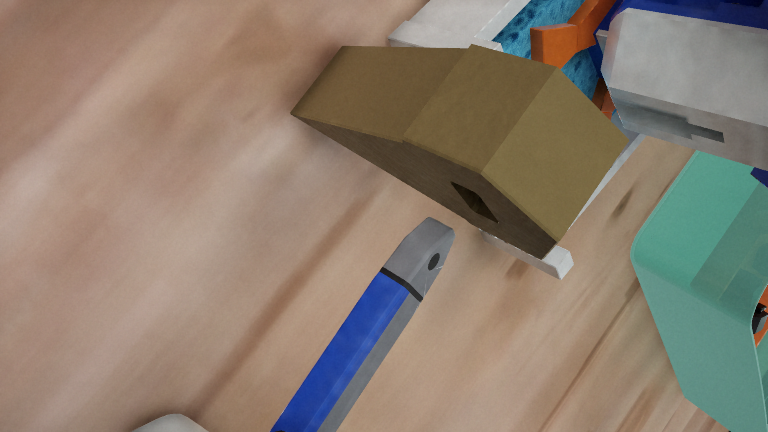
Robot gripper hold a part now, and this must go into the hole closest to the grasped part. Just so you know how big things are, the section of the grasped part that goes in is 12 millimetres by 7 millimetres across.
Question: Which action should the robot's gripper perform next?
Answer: Twist the part 12° counterclockwise, as seen from its back end. Move the part 2.7 mm right and 6.9 mm to the near side. Then guide it straight in.
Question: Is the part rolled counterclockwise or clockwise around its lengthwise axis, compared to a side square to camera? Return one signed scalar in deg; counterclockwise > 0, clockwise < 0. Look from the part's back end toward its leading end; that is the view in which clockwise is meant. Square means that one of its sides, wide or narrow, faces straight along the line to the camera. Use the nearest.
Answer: 25
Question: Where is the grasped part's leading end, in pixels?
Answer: [442, 224]
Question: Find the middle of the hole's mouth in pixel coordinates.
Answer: [474, 202]
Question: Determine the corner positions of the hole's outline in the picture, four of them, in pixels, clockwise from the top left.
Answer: [447, 179], [477, 193], [500, 224], [472, 211]
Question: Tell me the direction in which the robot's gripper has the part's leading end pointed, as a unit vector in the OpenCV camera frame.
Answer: [0.56, -0.81, 0.16]
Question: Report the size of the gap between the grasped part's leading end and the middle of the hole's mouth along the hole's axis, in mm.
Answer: 6.0 mm
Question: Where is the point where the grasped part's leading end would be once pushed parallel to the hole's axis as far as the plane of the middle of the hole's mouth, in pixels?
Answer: [459, 201]
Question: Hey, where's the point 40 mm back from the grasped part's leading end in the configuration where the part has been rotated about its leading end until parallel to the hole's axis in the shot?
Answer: [328, 383]
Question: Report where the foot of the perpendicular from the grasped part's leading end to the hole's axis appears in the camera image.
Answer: [457, 226]
